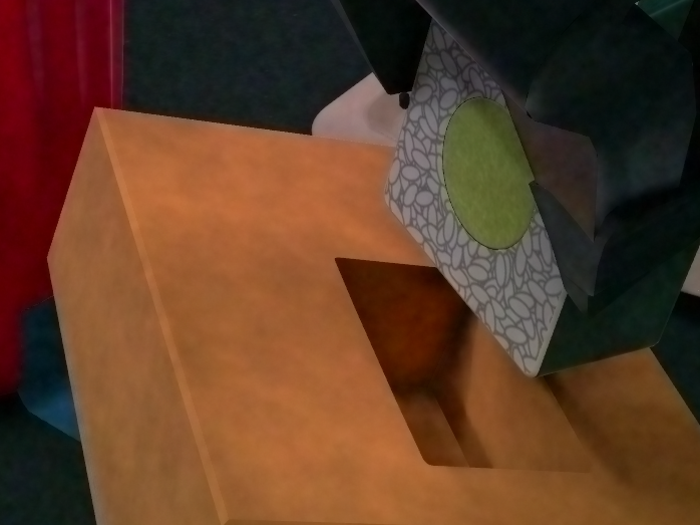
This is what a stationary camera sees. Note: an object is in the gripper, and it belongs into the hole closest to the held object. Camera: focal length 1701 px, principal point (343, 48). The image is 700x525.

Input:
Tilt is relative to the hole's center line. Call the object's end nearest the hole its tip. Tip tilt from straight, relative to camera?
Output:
7° away from the camera.
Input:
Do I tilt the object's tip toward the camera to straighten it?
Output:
Yes.
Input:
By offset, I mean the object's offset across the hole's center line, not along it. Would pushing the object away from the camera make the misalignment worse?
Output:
Yes
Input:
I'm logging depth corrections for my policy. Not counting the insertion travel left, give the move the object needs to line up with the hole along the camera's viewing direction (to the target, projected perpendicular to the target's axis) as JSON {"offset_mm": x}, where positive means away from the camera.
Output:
{"offset_mm": -3.6}
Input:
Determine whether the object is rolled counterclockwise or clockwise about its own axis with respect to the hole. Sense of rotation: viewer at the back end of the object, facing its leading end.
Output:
counterclockwise
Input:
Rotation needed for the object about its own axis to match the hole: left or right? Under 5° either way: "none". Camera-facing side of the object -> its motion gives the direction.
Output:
left
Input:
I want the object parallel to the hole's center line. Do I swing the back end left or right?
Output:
right
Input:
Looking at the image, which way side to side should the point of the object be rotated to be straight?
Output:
Left
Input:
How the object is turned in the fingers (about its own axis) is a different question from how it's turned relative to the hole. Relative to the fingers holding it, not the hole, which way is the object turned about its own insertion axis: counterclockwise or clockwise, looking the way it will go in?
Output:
Counterclockwise
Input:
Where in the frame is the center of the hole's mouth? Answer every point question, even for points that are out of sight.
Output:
(457, 359)
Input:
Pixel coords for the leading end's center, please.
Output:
(513, 274)
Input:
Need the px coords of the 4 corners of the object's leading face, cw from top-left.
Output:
(378, 201), (499, 178), (657, 351), (530, 386)
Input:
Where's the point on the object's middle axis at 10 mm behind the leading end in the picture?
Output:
(535, 215)
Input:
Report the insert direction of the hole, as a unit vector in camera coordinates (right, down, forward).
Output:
[-0.32, 0.84, 0.43]
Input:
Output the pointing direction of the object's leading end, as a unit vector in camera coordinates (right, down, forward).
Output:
[-0.22, 0.83, 0.52]
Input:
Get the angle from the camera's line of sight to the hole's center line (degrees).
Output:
57°
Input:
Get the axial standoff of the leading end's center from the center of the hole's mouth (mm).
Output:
13.4 mm
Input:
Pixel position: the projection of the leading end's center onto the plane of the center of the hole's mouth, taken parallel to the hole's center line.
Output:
(477, 352)
